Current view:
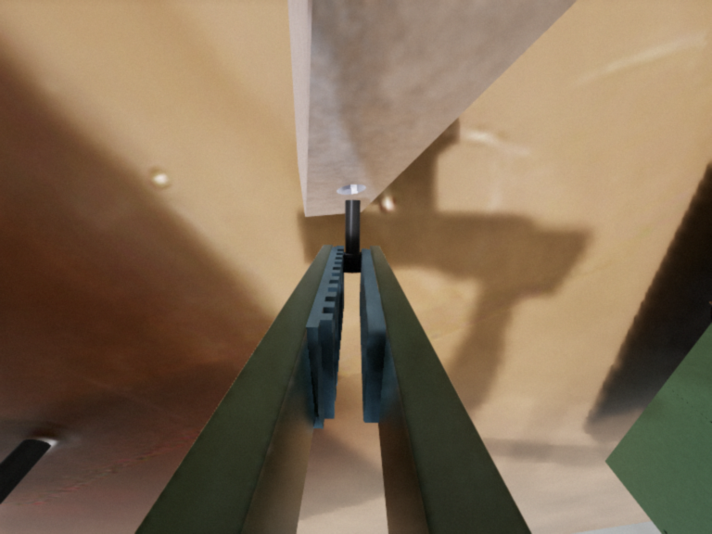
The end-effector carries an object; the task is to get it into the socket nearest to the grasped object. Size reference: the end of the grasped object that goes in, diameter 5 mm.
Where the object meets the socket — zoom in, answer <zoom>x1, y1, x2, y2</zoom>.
<zoom>280, 140, 420, 280</zoom>
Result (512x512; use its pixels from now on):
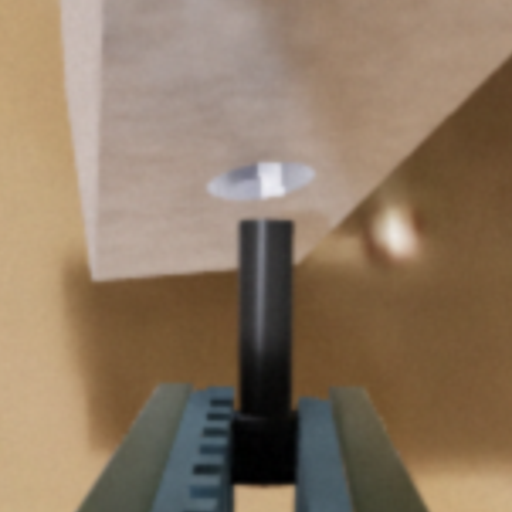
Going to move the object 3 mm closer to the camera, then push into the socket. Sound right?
No. That move goes the wrong way. Swing the object's back end 8.0 degrees right and 7.5 degrees closer to the camera, pivoting on its leading end. Shift the object 3 mm farther from the camera. Then slide it straight in.
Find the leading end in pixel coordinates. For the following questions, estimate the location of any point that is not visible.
(266, 222)
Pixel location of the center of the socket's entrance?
(261, 182)
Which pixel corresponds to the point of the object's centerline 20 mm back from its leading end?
(265, 446)
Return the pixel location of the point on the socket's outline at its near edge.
(258, 163)
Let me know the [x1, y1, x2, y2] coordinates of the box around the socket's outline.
[207, 162, 314, 199]
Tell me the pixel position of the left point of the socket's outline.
(207, 189)
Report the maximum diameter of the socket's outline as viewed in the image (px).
107 px
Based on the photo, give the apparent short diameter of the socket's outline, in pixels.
34 px
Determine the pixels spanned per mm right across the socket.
11.0
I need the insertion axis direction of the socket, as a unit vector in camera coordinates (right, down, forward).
[-0.13, -0.99, -0.03]
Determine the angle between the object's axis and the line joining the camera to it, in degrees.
82.9 degrees
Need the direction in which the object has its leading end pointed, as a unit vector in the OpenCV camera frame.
[0.00, -0.99, -0.16]
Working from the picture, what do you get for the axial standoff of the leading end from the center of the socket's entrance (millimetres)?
4 mm
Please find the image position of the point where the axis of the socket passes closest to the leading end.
(267, 229)
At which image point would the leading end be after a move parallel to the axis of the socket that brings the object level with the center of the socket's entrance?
(259, 172)
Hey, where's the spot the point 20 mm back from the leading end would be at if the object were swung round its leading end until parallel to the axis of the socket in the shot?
(296, 446)
